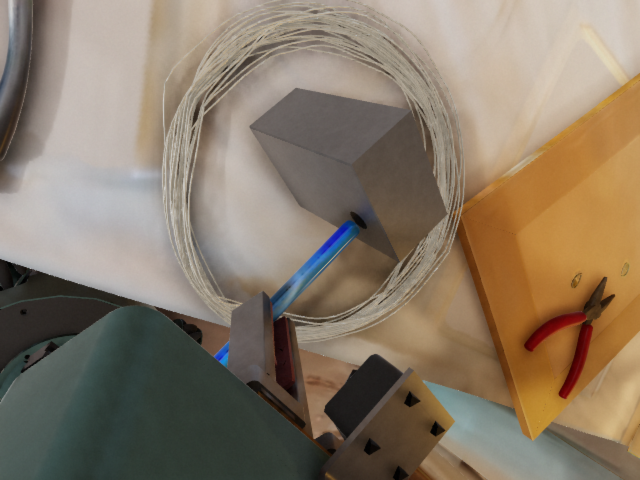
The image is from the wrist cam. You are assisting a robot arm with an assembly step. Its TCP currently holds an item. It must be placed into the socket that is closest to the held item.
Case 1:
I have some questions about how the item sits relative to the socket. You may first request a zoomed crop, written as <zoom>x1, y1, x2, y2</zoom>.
<zoom>310, 160, 410, 260</zoom>
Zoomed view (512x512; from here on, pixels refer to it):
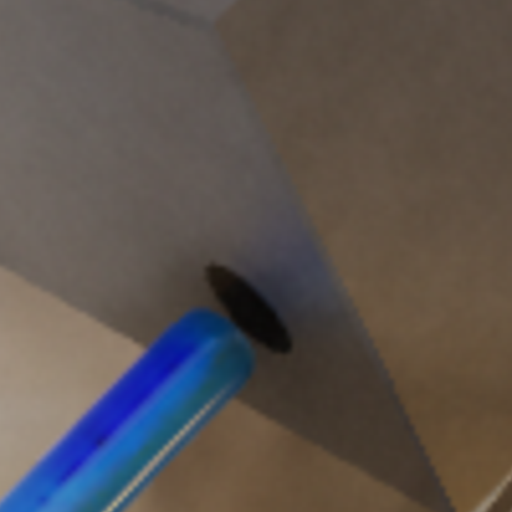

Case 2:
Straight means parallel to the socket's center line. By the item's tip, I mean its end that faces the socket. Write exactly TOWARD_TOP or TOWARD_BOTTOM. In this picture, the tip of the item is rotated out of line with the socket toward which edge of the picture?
TOWARD_TOP

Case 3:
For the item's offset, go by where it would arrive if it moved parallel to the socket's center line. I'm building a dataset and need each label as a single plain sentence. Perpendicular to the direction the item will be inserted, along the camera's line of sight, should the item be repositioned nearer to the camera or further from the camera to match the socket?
It should be repositioned nearer to the camera.

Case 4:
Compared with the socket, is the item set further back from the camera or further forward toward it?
Further back
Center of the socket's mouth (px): (248, 309)
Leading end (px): (231, 331)
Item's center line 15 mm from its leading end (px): (124, 440)
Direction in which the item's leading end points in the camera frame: [0.69, -0.69, 0.22]
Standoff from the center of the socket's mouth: 1.4 mm
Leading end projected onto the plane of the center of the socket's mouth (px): (241, 321)
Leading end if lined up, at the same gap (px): (238, 318)
